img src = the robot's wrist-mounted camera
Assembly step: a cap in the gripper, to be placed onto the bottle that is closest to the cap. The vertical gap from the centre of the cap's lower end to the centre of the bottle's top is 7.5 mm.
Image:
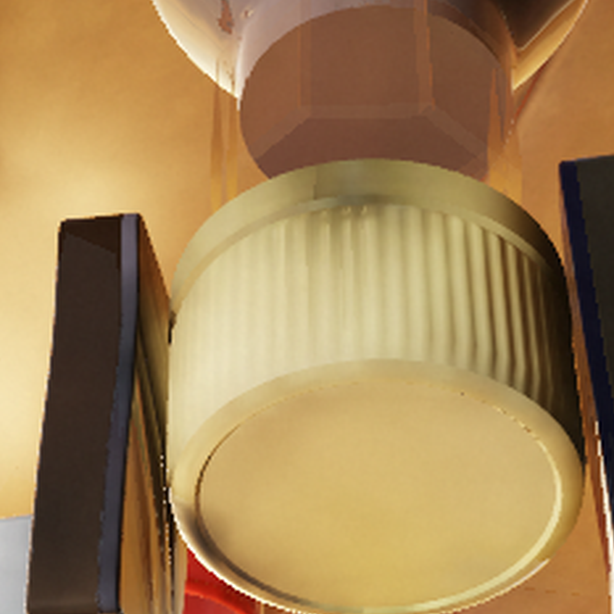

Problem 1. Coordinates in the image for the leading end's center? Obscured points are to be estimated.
[369, 309]
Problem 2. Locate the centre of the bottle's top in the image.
[367, 223]
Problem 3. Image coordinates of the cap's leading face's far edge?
[372, 440]
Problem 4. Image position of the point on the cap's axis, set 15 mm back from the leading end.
[372, 448]
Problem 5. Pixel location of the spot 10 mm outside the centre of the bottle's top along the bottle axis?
[369, 306]
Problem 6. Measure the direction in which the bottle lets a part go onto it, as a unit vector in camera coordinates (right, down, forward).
[0.00, -0.69, 0.72]
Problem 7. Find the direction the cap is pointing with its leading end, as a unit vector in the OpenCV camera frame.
[0.00, -0.70, 0.72]
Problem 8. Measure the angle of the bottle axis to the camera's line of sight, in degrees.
43
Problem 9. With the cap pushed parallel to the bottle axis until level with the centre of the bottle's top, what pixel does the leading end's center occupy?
[367, 247]
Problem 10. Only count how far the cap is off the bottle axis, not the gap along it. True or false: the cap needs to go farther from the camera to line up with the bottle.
False
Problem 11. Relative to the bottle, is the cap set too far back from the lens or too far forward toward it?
Too far back from the lens, 2.8 mm.
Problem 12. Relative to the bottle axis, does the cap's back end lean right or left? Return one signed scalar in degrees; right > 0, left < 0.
0
